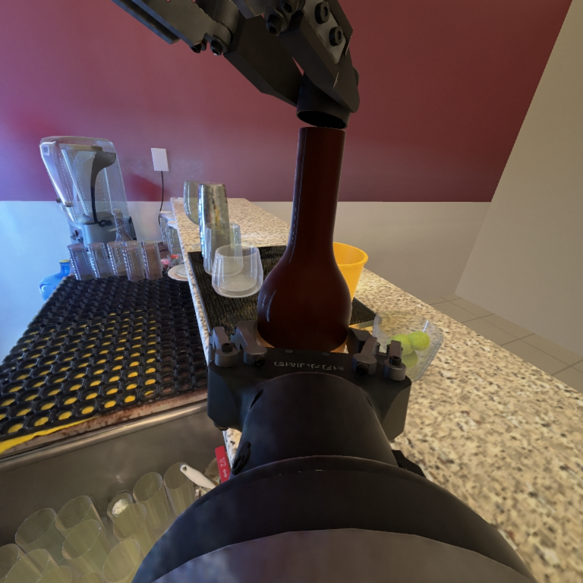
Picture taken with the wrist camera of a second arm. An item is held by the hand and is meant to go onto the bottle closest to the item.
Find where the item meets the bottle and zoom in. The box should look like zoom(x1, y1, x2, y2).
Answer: zoom(270, 60, 370, 160)
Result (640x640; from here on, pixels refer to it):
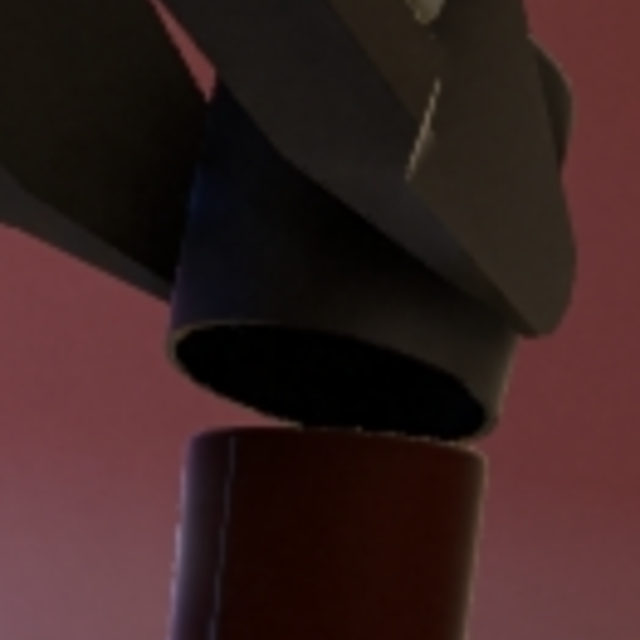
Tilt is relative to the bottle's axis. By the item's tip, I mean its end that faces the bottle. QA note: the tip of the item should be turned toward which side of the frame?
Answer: Right
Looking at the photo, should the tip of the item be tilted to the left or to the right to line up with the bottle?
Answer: To the right.
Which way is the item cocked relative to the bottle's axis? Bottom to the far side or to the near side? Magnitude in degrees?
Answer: 8° to the near side
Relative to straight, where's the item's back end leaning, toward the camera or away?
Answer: It's leaning away from the camera.
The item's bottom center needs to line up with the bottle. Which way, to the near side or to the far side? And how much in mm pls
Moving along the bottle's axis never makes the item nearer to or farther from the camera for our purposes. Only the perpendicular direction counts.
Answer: Unclear from this view: somewhere between 9.0 mm to the near side and 9.0 mm to the far side. I'd look again from closer, or from another side.
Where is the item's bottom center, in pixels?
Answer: (330, 388)
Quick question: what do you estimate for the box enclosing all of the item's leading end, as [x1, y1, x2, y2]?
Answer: [163, 320, 497, 447]
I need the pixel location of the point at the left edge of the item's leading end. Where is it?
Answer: (163, 350)
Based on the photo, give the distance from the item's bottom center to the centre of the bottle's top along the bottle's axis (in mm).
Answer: 4.2
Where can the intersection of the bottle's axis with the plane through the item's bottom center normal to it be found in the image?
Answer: (342, 391)
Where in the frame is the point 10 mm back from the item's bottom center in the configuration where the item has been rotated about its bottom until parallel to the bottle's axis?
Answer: (344, 253)
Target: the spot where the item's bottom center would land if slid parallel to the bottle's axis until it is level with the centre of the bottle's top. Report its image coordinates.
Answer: (324, 442)
